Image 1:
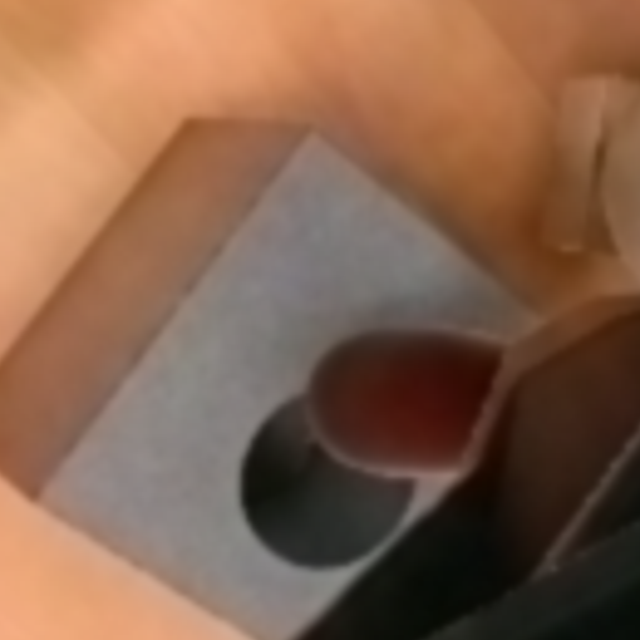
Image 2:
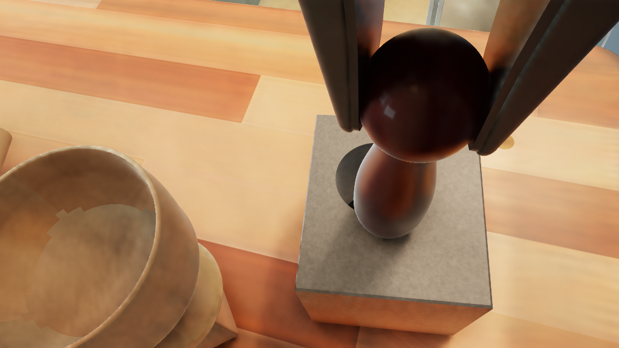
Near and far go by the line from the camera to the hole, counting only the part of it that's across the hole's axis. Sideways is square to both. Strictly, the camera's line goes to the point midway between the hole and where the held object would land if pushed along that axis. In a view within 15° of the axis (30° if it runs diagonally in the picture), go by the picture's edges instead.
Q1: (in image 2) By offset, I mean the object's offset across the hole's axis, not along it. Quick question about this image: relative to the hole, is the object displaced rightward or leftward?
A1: It's displaced rightward.
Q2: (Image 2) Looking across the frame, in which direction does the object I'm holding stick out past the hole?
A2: To the right.
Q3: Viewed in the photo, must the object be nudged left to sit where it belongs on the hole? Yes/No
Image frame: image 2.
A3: Yes
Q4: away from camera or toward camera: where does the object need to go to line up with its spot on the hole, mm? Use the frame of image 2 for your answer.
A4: away from camera, 10.3 mm
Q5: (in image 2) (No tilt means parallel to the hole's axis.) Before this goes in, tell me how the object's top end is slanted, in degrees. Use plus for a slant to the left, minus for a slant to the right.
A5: -2°
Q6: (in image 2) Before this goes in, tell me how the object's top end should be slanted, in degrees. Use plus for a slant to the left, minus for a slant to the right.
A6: +2°
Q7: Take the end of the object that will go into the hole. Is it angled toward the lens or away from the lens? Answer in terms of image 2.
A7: Away from the lens
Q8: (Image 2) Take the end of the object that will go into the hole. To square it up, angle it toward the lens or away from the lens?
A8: Toward the lens
